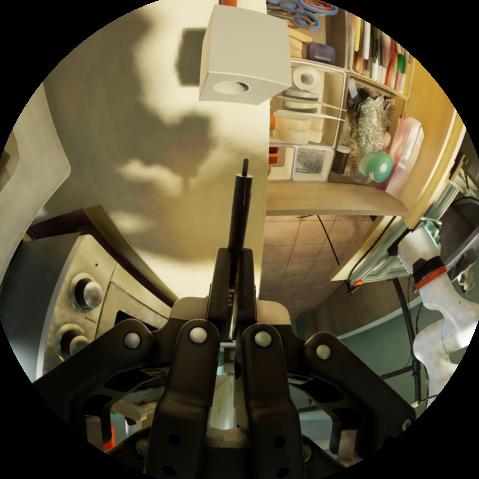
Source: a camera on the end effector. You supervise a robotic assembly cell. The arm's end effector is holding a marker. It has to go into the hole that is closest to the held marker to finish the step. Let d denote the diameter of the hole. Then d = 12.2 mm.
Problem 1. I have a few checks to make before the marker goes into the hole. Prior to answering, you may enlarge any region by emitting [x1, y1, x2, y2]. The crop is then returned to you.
[130, 40, 330, 240]
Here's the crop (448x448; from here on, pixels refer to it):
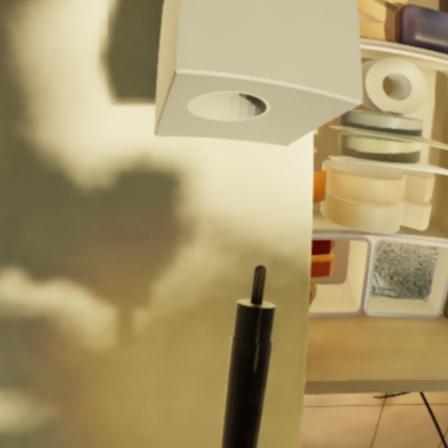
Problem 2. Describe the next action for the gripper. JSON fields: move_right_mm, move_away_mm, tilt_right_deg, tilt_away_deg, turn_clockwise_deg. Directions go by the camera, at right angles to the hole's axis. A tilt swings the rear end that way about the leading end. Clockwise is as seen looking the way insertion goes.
{"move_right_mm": -5.5, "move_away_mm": 0.5, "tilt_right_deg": 6, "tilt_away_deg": -6, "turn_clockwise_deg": 0}
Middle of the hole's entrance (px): x=228, y=107
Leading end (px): x=261, y=264
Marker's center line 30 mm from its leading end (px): x=240, y=428
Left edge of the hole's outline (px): x=190, y=108
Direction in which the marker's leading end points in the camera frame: [0.11, -0.84, -0.53]
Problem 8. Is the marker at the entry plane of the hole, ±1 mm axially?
No
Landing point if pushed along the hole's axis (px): x=263, y=106
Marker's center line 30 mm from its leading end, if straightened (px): x=256, y=437
